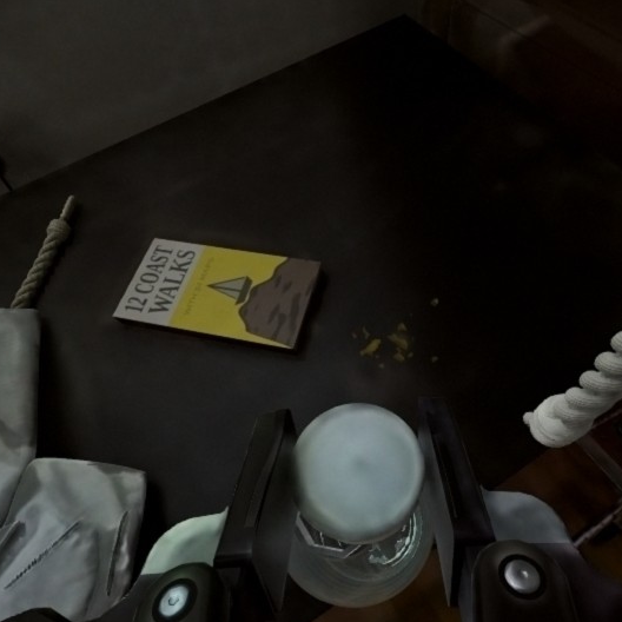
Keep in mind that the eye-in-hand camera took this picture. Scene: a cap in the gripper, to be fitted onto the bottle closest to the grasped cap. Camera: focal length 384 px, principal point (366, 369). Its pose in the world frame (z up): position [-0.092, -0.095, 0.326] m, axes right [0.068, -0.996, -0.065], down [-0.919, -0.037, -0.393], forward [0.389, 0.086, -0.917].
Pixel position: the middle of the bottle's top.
(333, 505)
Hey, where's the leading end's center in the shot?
(360, 476)
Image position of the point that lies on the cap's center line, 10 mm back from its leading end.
(355, 467)
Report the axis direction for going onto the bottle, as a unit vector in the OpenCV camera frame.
[0.06, 0.39, 0.92]
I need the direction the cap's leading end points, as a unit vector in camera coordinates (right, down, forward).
[0.08, 0.45, 0.89]
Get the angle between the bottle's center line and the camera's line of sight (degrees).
9
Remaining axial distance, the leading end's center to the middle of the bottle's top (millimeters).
Can't tell exactly from nearly end-on: probably 0 to 9 mm. A side view would settle it.
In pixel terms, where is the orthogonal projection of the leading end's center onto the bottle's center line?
(328, 503)
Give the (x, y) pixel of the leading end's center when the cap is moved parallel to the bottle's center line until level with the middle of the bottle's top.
(362, 480)
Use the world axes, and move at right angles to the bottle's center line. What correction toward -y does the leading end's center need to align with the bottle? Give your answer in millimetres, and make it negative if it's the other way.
-7
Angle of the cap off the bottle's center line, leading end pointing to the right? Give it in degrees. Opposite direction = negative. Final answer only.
+1
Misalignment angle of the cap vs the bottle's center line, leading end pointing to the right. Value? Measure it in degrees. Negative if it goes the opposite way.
+1
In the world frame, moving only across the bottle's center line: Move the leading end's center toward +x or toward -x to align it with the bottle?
-x
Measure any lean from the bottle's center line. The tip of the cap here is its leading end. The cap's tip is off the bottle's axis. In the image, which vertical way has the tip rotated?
Down
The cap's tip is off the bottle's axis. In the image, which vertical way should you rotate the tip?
Up
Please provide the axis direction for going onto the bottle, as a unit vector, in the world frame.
[0.00, 0.00, -1.00]
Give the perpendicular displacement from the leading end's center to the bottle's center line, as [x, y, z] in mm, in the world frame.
[-6.4, 6.9, 0.0]
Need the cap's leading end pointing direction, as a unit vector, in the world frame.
[-0.06, -0.02, -1.00]
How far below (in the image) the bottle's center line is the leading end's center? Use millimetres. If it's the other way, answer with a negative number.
-6
